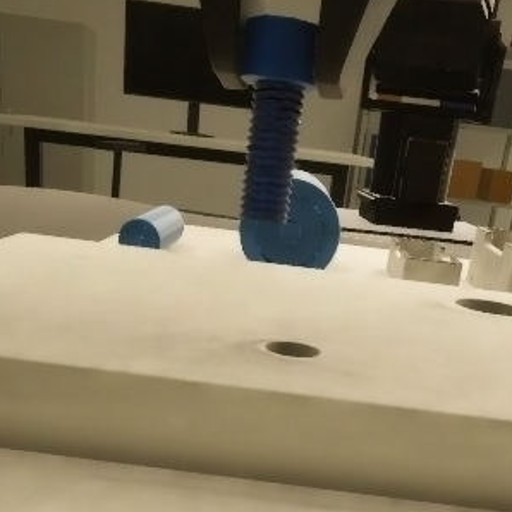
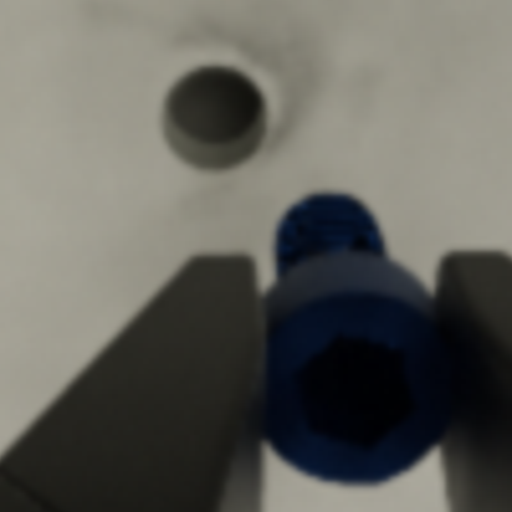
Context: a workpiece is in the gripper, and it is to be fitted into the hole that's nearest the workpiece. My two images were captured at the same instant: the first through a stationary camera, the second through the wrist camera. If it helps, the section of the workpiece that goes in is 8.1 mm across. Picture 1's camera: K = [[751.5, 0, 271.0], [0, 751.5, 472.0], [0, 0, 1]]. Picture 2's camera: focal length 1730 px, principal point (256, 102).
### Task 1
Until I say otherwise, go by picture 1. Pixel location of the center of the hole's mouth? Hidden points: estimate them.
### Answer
(292, 348)
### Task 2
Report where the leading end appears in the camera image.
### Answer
(262, 220)
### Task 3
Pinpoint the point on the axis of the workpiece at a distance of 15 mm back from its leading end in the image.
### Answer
(275, 120)
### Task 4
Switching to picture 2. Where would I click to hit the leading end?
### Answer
(327, 241)
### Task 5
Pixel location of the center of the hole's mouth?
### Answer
(214, 118)
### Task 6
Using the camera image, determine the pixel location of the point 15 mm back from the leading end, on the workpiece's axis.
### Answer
(340, 313)
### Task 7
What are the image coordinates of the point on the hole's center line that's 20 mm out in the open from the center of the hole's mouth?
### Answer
(215, 158)
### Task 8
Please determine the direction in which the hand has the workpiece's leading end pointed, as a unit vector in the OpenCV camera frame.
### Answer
[-0.02, -0.24, 0.97]
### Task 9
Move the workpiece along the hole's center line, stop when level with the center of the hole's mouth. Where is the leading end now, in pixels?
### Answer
(313, 194)
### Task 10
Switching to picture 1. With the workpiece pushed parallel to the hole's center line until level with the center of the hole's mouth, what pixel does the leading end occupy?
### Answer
(251, 331)
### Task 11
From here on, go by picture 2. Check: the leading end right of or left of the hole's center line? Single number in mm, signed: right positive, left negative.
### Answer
8
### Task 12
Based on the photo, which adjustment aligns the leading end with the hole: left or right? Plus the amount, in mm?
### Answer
8 mm left
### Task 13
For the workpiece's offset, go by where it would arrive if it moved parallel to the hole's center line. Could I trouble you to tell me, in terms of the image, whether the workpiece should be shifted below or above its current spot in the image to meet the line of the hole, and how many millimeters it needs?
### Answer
Above, 7 mm
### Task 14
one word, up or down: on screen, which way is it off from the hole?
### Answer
down
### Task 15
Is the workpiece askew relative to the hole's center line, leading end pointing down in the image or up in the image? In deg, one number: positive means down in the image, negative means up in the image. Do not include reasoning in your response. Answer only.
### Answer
-6.2
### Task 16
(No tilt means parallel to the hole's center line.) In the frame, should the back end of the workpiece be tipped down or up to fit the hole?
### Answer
up
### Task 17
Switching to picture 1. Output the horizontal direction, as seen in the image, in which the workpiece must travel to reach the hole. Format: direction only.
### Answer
right
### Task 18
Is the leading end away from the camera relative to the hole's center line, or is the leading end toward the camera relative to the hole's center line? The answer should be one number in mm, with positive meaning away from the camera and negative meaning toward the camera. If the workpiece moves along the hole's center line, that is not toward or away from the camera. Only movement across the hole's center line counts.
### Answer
8
